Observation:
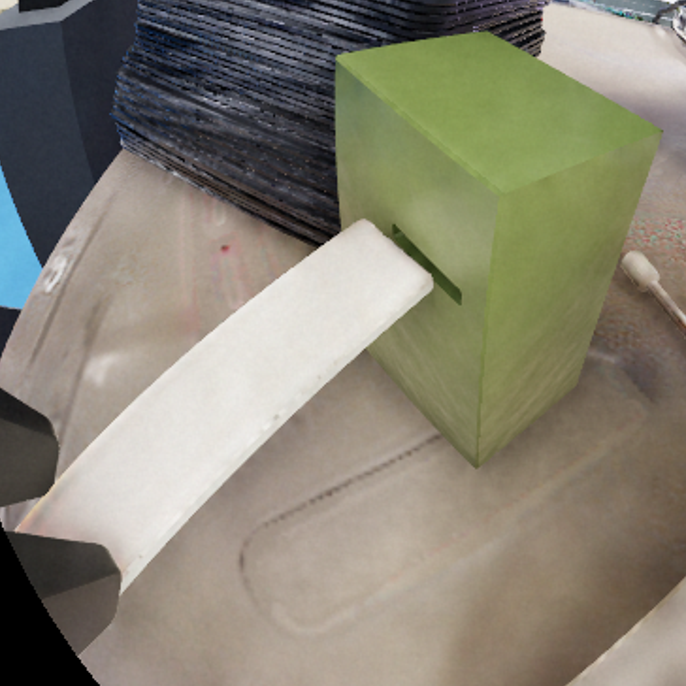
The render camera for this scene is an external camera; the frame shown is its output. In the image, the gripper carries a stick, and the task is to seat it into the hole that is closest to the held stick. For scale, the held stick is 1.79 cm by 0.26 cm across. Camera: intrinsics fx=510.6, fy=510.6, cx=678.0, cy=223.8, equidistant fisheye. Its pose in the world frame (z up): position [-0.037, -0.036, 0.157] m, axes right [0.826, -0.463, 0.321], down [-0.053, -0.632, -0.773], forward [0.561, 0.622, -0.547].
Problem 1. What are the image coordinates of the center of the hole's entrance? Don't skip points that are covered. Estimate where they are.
(424, 262)

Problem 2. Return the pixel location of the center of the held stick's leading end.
(398, 249)

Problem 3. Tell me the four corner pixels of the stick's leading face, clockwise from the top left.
(363, 214), (436, 276), (437, 287), (365, 225)

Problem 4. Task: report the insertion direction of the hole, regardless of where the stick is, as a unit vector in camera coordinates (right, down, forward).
[0.51, -0.35, 0.79]

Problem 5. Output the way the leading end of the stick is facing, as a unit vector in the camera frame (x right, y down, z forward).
[0.44, -0.51, 0.74]

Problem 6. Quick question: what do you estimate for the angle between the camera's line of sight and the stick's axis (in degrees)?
68 degrees

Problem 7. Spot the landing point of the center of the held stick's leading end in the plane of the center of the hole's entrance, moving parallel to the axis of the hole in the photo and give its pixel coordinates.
(406, 245)

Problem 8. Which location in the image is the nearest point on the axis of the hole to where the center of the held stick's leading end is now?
(415, 267)

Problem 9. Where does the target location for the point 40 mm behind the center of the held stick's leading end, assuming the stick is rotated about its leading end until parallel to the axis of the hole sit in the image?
(170, 366)

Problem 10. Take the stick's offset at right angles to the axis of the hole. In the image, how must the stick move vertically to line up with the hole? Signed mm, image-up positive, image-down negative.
-3.5 mm

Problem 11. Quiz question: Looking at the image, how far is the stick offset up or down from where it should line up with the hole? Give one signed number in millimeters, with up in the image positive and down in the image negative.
+3.5 mm

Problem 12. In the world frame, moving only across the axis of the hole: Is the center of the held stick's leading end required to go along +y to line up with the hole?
No

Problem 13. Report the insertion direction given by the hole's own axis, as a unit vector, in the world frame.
[0.88, 0.47, 0.00]

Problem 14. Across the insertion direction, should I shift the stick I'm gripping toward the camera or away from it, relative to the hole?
I should shift it toward the camera.

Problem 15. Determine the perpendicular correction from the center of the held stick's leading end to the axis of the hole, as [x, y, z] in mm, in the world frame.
[2.3, -4.3, 0.2]

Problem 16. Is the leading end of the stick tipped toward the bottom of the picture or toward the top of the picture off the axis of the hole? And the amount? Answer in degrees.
Up, 11 degrees

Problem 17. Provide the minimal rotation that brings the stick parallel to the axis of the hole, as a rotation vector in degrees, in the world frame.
[-4, 7, -7]

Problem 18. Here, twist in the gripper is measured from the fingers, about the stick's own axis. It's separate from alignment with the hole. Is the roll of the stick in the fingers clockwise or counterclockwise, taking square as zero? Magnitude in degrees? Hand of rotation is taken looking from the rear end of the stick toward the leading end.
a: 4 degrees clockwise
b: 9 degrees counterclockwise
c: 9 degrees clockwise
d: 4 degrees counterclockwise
a
